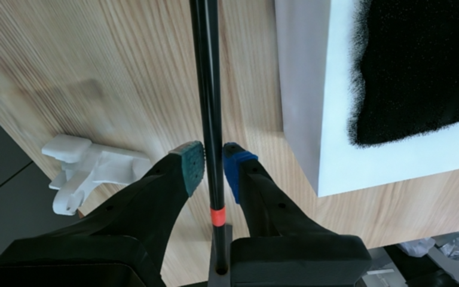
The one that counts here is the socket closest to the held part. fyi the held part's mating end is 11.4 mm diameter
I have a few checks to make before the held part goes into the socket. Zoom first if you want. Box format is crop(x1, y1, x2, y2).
crop(170, 187, 270, 287)
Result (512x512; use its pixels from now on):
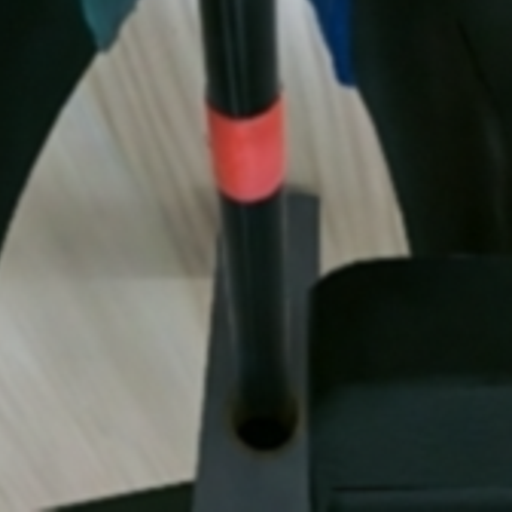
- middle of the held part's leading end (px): [264, 388]

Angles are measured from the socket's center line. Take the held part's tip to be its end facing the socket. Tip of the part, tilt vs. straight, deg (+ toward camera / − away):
-4°

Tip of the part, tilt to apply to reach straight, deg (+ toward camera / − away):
4°
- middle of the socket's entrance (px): [265, 413]

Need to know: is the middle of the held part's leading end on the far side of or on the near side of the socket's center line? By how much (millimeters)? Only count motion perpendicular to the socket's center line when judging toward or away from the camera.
far side, 4 mm
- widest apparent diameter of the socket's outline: 74 px
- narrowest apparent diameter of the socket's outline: 68 px

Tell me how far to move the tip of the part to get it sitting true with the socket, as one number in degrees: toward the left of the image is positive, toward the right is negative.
4°

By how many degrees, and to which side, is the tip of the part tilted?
4° to the right
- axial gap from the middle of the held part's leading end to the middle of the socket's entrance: 2 mm
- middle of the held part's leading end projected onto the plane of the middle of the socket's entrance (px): [263, 394]
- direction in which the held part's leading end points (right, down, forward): [0.01, 0.82, 0.57]

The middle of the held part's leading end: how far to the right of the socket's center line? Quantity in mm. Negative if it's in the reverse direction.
-1
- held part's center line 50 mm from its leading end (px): [255, 262]
